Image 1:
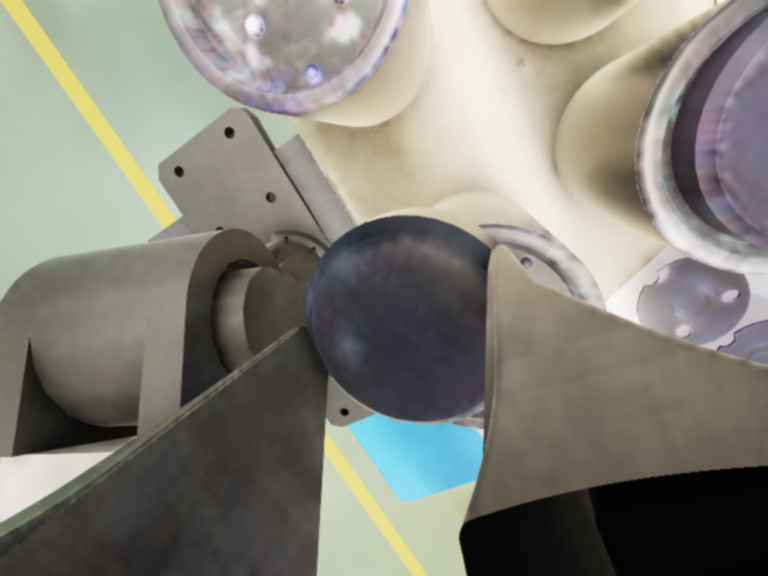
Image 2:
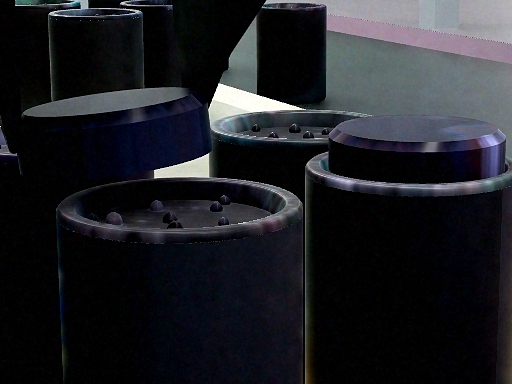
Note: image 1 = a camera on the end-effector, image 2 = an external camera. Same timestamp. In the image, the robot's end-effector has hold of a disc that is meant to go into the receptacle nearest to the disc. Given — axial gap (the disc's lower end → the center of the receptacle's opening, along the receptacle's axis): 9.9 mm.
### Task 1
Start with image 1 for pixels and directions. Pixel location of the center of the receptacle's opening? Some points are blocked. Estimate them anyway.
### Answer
[485, 338]
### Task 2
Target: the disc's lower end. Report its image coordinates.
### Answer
[418, 308]
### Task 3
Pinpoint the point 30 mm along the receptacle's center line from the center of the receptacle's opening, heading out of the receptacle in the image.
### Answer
[494, 392]
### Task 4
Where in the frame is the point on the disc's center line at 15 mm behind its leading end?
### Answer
[407, 329]
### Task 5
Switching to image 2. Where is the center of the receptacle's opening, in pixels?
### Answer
[179, 202]
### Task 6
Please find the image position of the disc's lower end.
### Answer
[117, 159]
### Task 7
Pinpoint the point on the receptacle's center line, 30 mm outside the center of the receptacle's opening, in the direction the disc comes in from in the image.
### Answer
[177, 100]
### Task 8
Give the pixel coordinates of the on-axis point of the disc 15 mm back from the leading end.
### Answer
[110, 110]
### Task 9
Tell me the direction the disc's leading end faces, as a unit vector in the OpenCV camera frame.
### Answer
[0.12, 0.97, 0.19]
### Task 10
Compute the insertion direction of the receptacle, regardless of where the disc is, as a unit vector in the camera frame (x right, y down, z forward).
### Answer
[0.01, 0.98, 0.22]
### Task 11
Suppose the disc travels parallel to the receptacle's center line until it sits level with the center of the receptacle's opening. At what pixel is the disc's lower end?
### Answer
[118, 191]
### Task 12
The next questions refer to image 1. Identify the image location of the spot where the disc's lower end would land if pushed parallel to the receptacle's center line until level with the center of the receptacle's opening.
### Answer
[421, 296]
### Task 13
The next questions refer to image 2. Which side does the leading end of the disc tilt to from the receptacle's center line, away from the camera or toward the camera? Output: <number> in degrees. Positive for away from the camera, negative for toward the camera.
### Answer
-2
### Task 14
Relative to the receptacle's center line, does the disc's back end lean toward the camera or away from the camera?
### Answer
Away
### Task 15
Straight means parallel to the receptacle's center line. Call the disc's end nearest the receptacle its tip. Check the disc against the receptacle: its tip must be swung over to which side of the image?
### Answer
Left
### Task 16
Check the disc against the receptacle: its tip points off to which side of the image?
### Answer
Right
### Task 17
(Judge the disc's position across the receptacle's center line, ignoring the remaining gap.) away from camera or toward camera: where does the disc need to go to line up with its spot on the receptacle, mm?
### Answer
toward camera, 16 mm
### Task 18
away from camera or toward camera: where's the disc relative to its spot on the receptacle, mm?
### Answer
away from camera, 16 mm
